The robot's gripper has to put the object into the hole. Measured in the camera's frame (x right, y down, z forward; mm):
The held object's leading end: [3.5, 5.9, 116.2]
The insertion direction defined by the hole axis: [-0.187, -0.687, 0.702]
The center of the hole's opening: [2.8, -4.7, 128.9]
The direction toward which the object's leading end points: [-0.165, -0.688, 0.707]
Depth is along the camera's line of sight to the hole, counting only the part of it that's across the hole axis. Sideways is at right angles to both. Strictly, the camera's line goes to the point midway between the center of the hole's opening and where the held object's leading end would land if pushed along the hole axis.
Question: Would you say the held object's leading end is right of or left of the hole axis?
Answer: left
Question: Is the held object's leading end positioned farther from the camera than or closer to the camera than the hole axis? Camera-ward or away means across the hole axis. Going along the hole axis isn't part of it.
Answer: closer
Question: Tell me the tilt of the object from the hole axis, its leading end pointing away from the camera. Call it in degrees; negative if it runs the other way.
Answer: 0
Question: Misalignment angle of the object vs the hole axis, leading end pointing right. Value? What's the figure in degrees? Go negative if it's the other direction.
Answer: 1
